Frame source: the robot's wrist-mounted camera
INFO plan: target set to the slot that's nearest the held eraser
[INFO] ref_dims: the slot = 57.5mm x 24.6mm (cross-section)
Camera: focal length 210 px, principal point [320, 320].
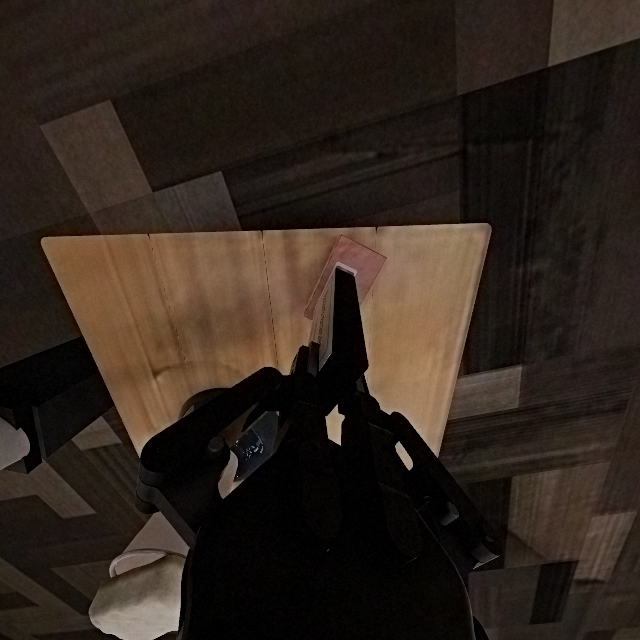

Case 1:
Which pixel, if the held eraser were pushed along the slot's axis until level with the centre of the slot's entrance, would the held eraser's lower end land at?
[332, 287]
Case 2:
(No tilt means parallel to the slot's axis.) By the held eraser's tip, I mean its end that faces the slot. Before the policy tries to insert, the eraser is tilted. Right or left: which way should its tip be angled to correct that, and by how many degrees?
Left, 4 degrees
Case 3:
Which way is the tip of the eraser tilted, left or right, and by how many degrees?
Right, 4 degrees
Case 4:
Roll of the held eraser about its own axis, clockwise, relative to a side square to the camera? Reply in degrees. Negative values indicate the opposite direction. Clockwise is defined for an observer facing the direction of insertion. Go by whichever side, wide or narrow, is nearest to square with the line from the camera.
+24
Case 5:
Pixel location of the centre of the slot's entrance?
[335, 290]
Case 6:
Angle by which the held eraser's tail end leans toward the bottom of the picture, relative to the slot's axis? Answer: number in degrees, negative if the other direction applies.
+13
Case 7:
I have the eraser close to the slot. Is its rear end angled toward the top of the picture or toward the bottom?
Bottom
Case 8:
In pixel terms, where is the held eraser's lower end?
[333, 292]
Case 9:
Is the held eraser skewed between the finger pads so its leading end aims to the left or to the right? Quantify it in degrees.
0 degrees
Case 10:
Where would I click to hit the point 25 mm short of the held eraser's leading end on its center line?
[333, 303]
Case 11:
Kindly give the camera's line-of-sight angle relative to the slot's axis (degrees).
13
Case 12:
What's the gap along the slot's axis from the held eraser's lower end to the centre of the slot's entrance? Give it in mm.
Can't tell exactly from nearly end-on: probably 16 to 45 mm. A look from the side would help.
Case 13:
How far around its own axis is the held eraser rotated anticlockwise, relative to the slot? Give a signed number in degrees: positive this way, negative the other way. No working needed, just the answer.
0
